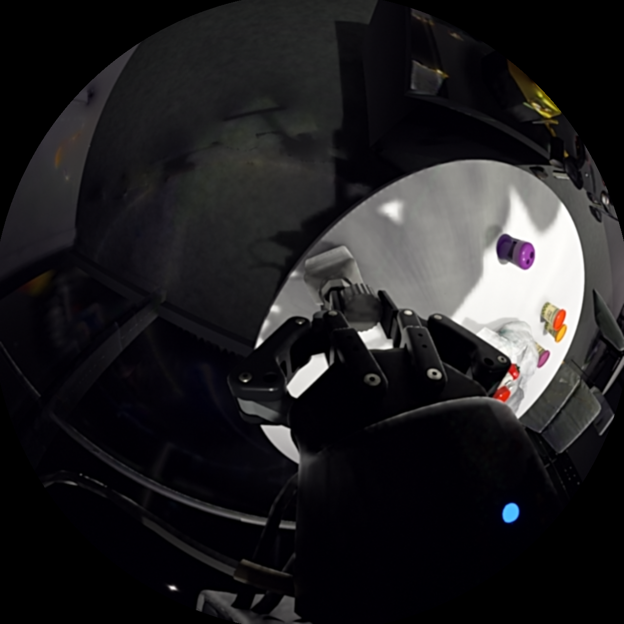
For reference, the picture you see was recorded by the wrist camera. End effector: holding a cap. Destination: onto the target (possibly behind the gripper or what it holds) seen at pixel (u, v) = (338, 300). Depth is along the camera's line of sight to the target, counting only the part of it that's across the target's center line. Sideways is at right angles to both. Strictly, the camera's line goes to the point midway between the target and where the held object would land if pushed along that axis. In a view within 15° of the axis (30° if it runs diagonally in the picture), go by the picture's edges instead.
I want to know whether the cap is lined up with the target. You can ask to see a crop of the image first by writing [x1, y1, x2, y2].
[290, 210, 420, 340]
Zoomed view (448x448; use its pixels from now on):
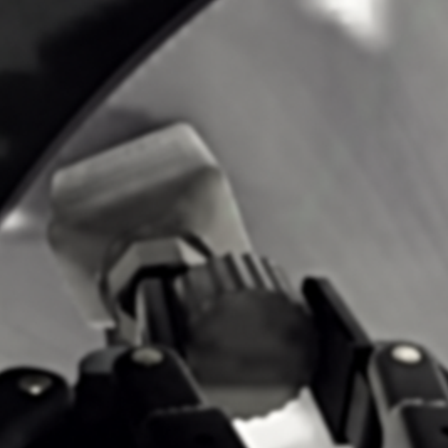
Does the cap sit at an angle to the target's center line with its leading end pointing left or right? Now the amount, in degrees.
0°
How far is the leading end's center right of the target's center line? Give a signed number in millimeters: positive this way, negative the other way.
13.8
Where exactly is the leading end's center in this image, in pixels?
(231, 319)
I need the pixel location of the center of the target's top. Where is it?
(167, 313)
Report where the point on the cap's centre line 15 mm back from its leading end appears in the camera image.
(244, 350)
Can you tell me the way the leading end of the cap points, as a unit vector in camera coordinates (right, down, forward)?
[0.01, -0.47, 0.88]
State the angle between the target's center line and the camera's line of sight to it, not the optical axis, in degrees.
26°
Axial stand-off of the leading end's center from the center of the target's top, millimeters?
8.9 mm
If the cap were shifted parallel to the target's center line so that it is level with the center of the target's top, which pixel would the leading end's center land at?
(225, 303)
